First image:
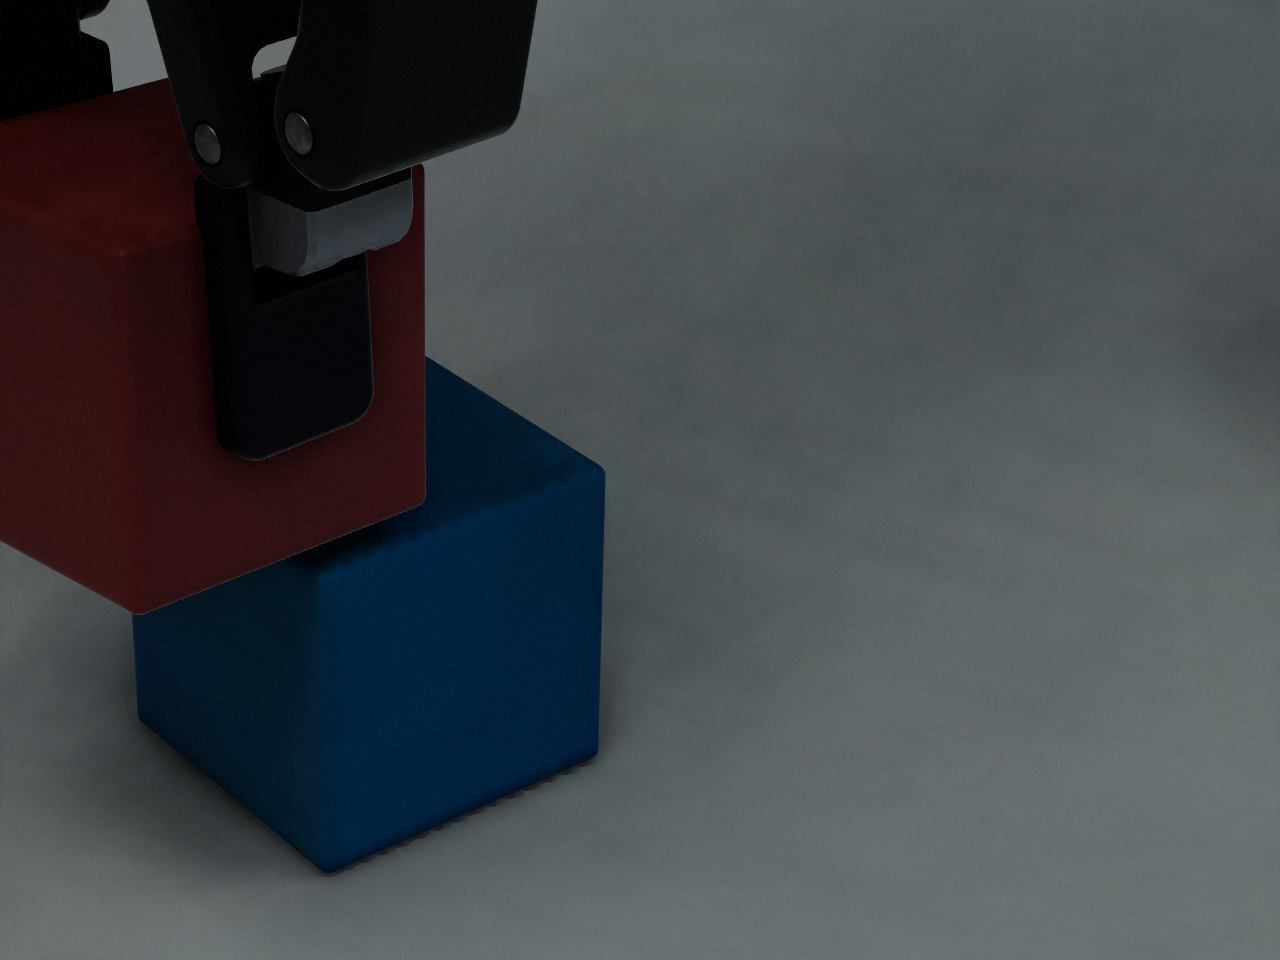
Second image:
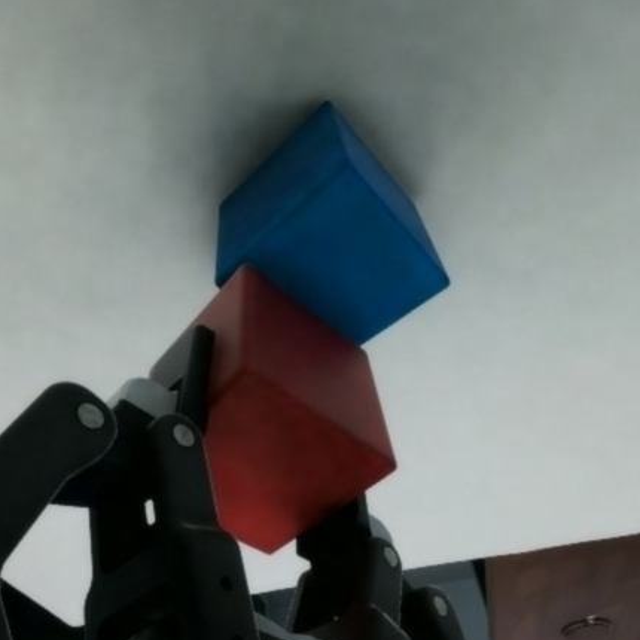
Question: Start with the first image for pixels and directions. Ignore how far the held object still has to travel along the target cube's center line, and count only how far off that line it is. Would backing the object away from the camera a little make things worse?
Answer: No

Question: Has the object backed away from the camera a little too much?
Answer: No

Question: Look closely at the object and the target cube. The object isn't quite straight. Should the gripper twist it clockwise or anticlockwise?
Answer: clockwise

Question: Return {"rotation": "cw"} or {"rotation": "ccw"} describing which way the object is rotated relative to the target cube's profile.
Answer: {"rotation": "ccw"}

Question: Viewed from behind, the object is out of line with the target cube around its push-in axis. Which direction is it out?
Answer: Counterclockwise

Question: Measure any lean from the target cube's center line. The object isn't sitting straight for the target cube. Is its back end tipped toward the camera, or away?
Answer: Away

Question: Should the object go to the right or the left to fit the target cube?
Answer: It should go to the right.

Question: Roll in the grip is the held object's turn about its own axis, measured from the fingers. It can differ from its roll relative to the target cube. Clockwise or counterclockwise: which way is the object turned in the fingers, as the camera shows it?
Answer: counterclockwise
